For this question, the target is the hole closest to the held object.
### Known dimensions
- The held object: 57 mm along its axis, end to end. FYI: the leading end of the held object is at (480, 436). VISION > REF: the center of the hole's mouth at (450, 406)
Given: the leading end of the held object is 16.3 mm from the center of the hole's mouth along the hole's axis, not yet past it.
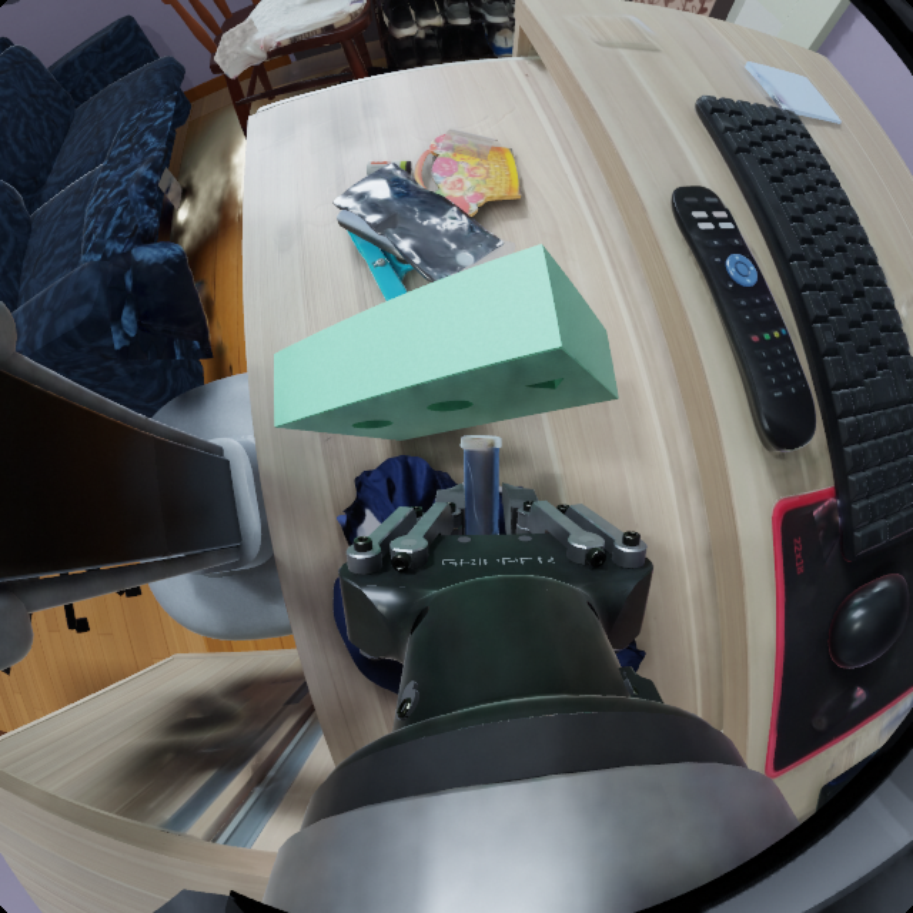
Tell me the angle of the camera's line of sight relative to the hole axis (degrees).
78

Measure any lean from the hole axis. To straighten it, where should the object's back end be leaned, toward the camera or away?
It should be leaned toward the camera.

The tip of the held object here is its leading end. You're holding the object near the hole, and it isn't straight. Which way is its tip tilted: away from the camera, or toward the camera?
toward

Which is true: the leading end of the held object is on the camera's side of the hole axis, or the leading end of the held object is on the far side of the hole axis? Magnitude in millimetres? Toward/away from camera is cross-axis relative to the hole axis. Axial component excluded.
Unclear from this view: somewhere between 1.0 mm to the camera's side and 13.0 mm to the far side. A closer look or another angle would help.

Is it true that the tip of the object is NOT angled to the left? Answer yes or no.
yes

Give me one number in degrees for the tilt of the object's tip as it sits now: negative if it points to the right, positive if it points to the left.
-7°

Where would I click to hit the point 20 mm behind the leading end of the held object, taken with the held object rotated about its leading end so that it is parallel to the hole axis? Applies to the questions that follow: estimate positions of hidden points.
(485, 475)

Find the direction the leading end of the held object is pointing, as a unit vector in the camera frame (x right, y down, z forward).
[0.01, -0.99, -0.11]

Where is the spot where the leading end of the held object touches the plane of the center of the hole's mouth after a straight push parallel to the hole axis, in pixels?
(477, 405)

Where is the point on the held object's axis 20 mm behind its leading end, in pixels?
(480, 475)

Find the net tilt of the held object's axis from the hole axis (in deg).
14
